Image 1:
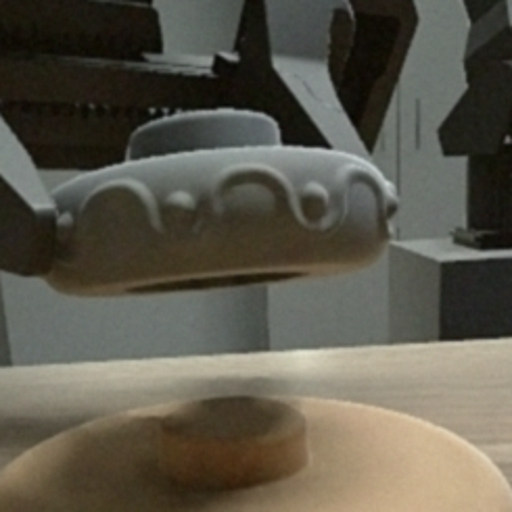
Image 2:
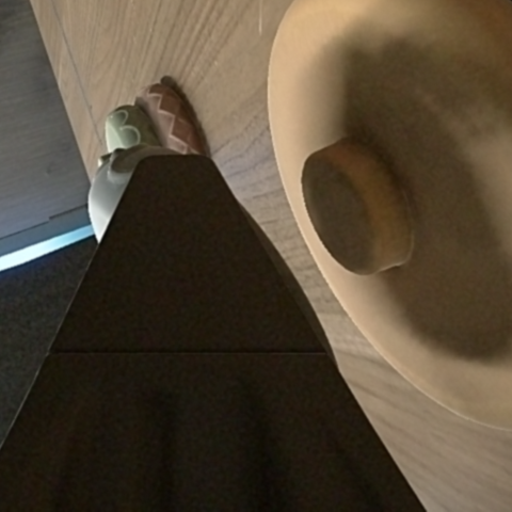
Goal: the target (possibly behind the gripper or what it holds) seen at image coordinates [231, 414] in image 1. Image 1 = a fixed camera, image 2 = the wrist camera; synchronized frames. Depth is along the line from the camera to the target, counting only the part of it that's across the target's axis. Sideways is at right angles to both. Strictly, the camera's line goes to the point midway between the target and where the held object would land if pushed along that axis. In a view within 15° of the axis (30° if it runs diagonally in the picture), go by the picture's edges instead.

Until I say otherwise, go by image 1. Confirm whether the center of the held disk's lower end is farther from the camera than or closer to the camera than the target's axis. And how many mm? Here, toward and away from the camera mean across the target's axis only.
farther, 4 mm
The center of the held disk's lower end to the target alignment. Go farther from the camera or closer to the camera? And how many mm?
closer, 4 mm
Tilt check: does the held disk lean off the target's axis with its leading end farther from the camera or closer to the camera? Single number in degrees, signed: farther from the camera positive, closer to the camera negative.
-12
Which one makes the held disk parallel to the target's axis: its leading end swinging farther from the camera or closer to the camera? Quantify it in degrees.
farther, 12 degrees
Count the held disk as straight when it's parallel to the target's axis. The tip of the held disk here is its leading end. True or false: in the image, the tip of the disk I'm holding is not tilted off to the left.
True
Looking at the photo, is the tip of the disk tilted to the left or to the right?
To the right.
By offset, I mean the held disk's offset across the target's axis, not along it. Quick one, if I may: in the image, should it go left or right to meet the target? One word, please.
right
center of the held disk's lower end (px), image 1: (216, 282)
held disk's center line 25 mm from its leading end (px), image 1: (203, 137)
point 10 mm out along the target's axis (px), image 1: (228, 359)
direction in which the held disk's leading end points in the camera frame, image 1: [0.09, 1.00, 0.04]
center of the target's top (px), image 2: (333, 215)
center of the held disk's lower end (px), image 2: (239, 276)
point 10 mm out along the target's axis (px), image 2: (289, 232)
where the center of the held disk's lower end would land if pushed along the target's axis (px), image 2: (343, 233)
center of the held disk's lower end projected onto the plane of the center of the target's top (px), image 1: (223, 408)
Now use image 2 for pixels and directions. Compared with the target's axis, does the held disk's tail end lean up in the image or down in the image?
down
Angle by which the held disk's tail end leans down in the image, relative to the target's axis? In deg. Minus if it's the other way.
12
